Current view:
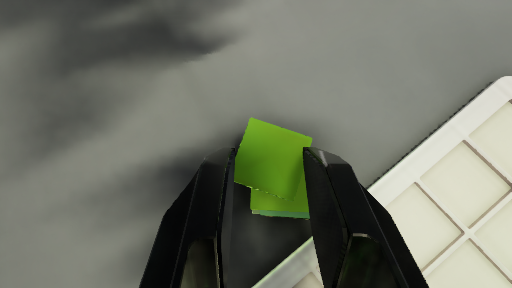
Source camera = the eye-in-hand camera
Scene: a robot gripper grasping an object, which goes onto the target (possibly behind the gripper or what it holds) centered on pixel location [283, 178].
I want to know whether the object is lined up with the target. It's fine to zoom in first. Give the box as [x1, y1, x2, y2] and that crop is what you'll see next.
[190, 80, 340, 230]
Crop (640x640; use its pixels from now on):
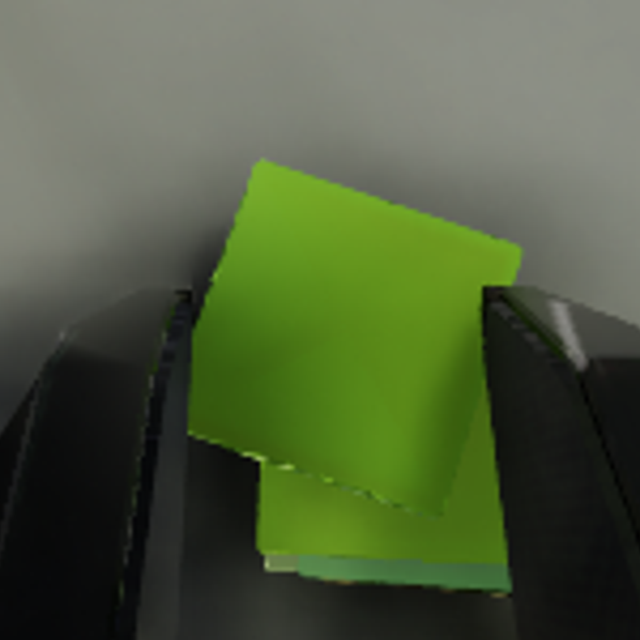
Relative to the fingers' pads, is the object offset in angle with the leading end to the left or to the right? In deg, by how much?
Unclear from this view: probably between 14° left and 16° right. I'd look again from closer, or from another side.
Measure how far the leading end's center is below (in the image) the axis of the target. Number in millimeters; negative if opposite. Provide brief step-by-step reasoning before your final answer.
Leading end at [344, 338], target at [398, 420]
Gap along the axis ≈ 6.3 mm
Pushed straight on, it lands at [346, 350]
Its miss has a component of 70.3 px toward the top of the picture
Scale that way ≈ 10.06 px/mm
Offset = 70.3 / 10.06 = 7.0 mm
Final answer: -7.0
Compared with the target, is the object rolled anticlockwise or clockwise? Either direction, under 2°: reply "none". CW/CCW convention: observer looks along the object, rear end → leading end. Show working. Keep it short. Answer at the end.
Across its leading end, its midline runs from [211, 293] to [478, 384]
Matched to the target, that would run from [203, 331] to [484, 345]
So it's rolled about 16° clockwise
Final answer: clockwise
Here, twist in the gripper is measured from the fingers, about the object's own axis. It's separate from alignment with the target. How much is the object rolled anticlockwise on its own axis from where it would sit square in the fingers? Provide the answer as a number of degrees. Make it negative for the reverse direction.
-17
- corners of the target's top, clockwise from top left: [268, 283], [536, 289], [537, 567], [255, 555]
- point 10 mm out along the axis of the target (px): [399, 407]
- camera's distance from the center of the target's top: 11.9 cm
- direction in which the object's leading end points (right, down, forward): [-0.03, 0.23, 0.97]
